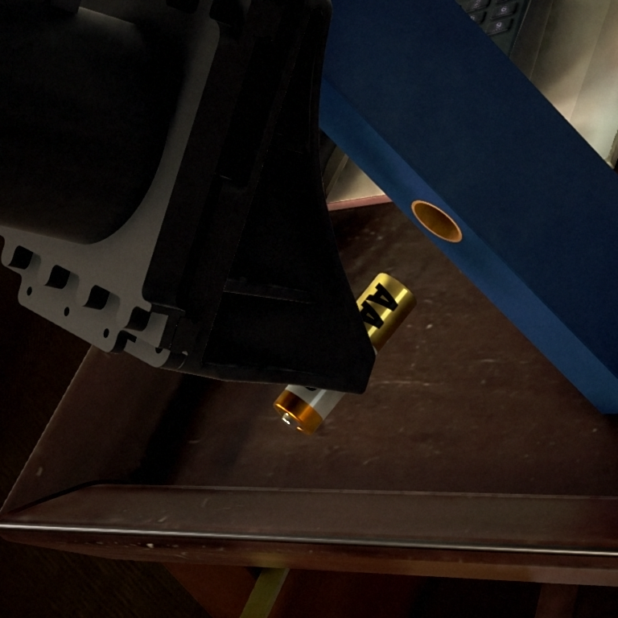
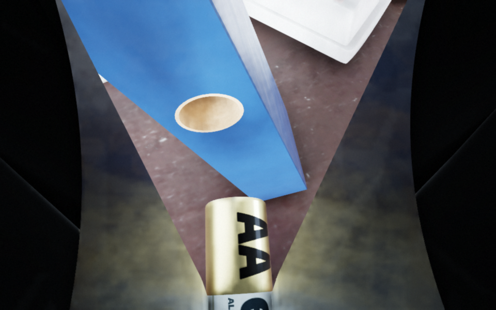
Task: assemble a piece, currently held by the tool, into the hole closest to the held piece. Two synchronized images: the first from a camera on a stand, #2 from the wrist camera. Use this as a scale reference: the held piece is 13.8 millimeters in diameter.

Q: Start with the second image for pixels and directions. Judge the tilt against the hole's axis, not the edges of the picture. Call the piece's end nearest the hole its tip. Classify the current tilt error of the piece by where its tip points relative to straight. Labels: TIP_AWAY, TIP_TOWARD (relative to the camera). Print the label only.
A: TIP_TOWARD
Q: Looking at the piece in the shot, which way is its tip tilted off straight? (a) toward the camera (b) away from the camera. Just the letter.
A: a
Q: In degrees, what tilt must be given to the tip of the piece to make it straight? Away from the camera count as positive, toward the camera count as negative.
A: +3°
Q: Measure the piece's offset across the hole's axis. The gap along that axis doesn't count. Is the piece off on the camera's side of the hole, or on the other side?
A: the other side
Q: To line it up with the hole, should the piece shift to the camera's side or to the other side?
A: the camera's side
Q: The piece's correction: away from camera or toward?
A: Toward the camera.
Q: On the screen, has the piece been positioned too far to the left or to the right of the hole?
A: It has been positioned too far to the right.
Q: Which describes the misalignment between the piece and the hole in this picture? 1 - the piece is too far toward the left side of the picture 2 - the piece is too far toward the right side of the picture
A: 2
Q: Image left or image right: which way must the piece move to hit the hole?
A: Image left
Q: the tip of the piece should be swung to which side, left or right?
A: left
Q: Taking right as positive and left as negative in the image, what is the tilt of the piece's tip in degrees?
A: 6°
